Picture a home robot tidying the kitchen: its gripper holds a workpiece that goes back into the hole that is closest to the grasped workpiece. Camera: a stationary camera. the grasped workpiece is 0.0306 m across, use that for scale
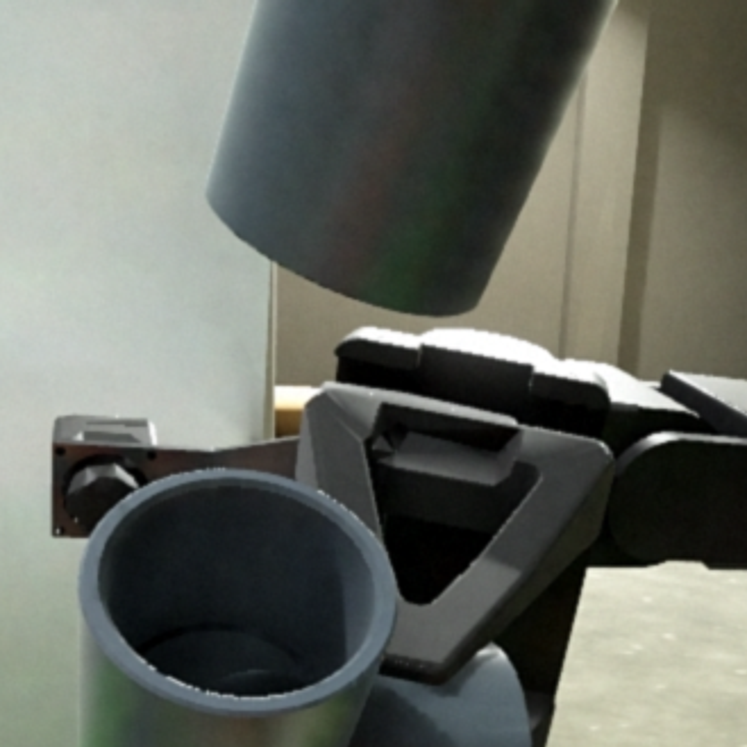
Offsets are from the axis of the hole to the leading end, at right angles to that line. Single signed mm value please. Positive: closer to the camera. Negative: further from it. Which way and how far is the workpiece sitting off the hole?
-17.5
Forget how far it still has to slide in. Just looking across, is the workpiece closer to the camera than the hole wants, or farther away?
farther away
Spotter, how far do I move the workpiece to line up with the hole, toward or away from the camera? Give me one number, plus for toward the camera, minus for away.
+17.5 mm
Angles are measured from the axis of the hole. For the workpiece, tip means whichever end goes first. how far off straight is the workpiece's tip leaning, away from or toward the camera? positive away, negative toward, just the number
-12°
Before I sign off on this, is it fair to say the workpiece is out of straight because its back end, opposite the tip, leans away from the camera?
Yes
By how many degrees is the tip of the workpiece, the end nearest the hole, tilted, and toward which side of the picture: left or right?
7° to the left
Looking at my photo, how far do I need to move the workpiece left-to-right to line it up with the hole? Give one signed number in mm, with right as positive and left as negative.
-2.9 mm
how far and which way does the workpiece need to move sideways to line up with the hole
2.9 mm left
